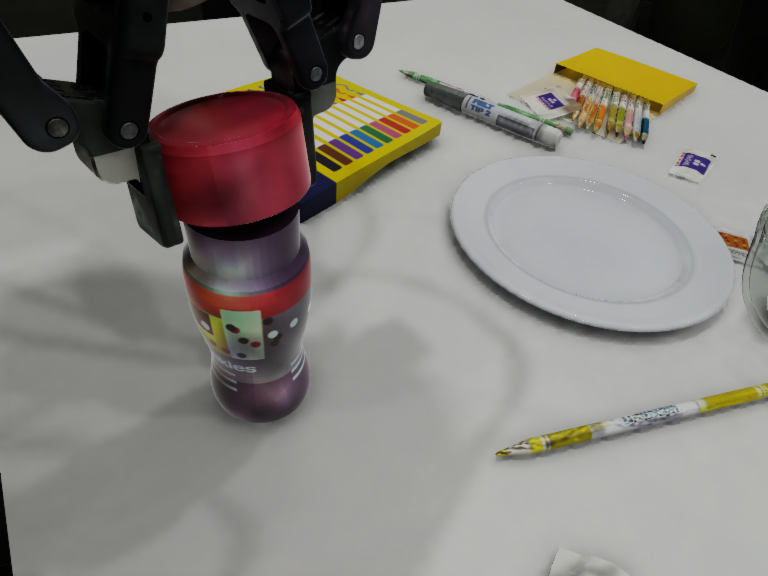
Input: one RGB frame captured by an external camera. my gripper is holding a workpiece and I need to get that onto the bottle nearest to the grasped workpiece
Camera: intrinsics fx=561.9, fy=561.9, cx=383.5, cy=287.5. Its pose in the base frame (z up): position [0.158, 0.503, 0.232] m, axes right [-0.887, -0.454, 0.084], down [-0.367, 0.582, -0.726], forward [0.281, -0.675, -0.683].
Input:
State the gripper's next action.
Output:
Tilt the workpiece's upper end 7° right and 8° towards the camera, pivoting on its lower end. Move the workpiece 1 mm towards the camera. Then slide it straight on.

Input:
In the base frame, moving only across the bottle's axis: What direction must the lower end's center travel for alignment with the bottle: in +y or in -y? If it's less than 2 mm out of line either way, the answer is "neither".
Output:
neither

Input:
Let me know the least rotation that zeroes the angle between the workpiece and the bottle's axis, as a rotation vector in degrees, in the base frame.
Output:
[-1, -11, 0]

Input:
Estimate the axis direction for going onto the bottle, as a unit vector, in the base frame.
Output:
[0.00, 0.00, -1.00]

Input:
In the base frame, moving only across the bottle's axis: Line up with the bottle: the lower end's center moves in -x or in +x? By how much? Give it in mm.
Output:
0 mm

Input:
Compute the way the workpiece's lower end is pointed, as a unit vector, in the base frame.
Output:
[-0.19, 0.02, -0.98]
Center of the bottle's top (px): (241, 203)
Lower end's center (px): (240, 189)
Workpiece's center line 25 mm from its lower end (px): (223, 121)
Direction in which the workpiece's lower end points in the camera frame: [0.07, 0.79, 0.60]
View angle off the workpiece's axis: 65°
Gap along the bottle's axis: 6 mm
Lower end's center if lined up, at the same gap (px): (240, 190)
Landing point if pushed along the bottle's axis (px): (242, 203)
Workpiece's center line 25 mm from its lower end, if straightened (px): (233, 124)
